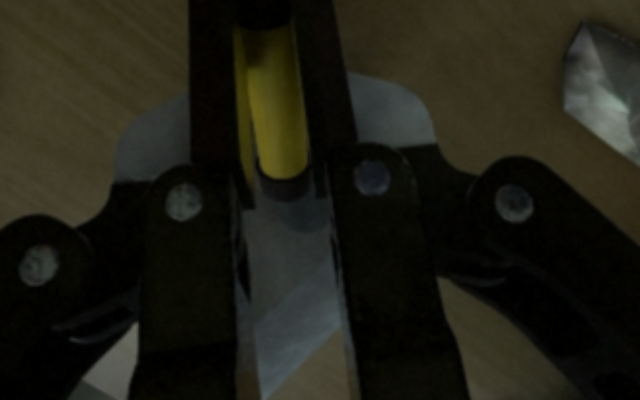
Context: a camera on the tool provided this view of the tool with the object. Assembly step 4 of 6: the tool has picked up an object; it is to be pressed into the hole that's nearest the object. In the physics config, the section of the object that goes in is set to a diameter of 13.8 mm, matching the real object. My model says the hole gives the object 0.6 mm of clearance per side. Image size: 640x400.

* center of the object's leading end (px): [287, 187]
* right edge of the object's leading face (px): [311, 182]
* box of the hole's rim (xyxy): [278, 178, 337, 232]
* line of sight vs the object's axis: 43°
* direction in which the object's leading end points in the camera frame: [0.05, 0.78, 0.63]
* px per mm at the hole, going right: 4.0
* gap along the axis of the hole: 7.2 mm
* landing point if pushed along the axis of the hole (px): [291, 201]

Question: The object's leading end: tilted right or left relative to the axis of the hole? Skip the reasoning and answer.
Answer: left

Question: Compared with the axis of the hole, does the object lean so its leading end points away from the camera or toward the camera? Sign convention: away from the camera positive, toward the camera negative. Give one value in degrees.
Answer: -11

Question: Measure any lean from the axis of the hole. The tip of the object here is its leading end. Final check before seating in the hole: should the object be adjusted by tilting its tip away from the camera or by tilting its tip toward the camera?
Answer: It should be adjusted by tilting its tip 11° away from the camera.

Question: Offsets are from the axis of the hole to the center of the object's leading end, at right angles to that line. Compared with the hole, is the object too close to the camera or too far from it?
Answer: Too far

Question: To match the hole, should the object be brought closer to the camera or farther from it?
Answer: Closer
